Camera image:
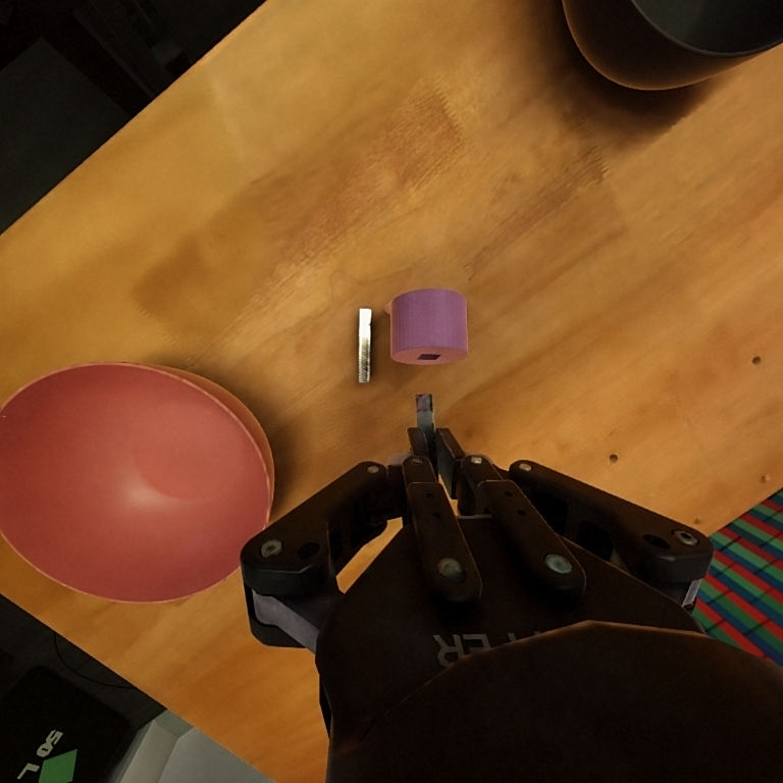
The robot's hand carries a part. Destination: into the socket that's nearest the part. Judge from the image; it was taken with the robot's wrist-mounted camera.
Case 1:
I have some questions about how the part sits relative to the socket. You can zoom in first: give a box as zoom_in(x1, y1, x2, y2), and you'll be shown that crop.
zoom_in(330, 330, 490, 490)
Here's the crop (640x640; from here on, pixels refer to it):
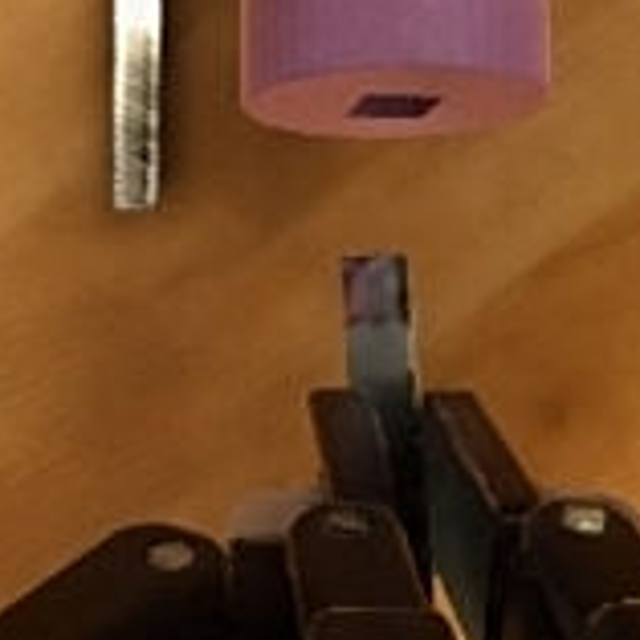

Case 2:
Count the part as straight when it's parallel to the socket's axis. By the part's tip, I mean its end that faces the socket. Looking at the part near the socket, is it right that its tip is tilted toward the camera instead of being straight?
No

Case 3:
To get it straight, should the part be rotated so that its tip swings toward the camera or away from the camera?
Toward the camera

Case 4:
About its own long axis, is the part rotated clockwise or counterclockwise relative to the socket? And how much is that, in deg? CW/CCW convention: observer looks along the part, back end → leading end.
Counterclockwise, 17°

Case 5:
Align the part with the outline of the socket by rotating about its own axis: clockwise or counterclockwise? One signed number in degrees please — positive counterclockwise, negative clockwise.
-17

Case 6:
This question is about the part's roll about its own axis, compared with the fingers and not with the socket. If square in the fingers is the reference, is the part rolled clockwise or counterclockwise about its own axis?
Counterclockwise

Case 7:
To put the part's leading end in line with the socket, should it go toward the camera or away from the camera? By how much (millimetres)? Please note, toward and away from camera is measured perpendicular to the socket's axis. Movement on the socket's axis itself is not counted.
Unclear from this view: probably between 1 mm toward and 11 mm away. I'd look again from closer, or from another side.
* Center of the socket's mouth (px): (394, 106)
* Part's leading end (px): (376, 265)
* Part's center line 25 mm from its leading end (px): (385, 434)
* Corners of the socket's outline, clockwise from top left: (364, 94), (448, 95), (420, 118), (343, 117)
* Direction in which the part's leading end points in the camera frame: [-0.02, -0.96, 0.27]
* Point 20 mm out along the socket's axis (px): (396, 236)
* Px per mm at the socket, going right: 6.6
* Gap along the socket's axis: 25 mm
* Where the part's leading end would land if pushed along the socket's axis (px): (373, 103)
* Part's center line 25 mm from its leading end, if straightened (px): (379, 435)
